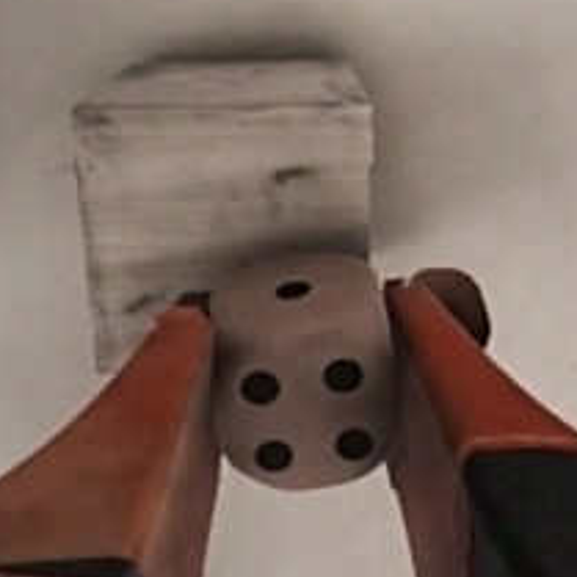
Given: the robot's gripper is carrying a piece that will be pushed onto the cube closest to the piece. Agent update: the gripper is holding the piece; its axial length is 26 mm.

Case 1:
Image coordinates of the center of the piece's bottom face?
[304, 322]
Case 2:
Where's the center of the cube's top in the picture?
[227, 246]
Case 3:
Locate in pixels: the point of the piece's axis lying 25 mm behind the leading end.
[307, 411]
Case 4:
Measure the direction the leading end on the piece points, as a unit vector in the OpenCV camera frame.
[-0.04, -0.33, 0.94]
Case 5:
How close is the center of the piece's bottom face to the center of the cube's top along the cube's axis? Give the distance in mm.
0.8 mm
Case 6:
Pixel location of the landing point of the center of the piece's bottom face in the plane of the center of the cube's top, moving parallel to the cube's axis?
[303, 320]
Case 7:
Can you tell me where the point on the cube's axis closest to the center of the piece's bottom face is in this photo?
[227, 248]
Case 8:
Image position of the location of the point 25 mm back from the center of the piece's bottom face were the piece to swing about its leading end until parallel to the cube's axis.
[308, 405]
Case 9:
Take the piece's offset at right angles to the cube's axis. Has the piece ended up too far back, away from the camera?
Yes
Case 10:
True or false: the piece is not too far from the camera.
False
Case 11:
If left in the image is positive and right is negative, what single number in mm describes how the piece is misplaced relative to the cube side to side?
-13.5 mm
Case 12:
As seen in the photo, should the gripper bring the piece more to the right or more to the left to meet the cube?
It should bring it more to the left.
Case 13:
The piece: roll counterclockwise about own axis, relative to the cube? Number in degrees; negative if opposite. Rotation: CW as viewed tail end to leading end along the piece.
8
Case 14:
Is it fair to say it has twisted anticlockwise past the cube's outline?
Yes
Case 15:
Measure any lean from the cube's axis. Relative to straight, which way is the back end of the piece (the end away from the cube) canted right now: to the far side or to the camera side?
Far side
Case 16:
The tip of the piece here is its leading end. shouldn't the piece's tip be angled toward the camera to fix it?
no
